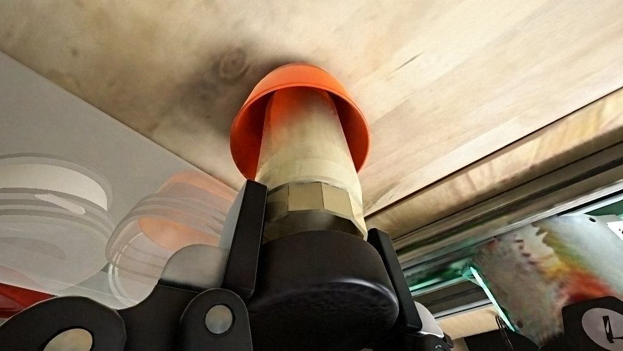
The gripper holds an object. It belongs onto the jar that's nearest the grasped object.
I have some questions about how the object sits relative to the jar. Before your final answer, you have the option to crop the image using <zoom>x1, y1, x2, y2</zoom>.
<zoom>180, 91, 440, 351</zoom>
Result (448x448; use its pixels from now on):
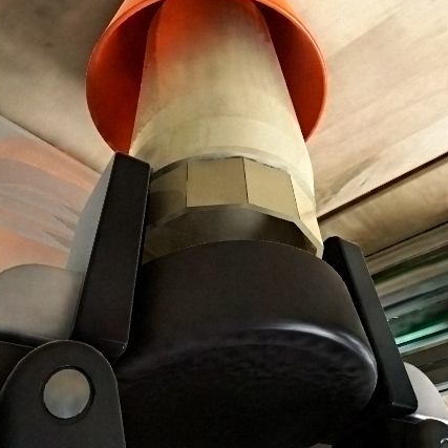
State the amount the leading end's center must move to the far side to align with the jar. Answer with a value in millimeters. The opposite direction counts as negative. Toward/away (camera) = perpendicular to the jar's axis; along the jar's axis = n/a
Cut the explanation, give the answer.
-0.5
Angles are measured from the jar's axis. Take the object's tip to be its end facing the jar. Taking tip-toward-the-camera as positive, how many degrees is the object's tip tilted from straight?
-6.5 degrees
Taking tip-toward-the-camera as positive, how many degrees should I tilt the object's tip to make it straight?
6.5 degrees
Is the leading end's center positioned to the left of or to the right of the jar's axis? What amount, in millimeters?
0.3 mm left
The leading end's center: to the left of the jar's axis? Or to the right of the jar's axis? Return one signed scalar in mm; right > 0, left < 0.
-0.3
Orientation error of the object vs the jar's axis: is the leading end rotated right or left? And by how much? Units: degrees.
3.0 deg left
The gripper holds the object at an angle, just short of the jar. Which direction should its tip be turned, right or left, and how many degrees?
Right, 3.0 degrees
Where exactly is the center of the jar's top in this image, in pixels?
(223, 269)
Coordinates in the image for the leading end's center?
(224, 326)
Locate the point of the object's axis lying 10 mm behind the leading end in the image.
(229, 379)
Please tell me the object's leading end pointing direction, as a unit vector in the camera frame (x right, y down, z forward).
[-0.10, -0.57, 0.82]
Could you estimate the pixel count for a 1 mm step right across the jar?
4.7
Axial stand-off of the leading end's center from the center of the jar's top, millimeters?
12.0 mm
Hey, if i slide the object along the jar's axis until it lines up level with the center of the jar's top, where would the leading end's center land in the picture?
(221, 271)
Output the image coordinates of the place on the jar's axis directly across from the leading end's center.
(225, 325)
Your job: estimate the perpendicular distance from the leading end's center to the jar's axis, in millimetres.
0.6
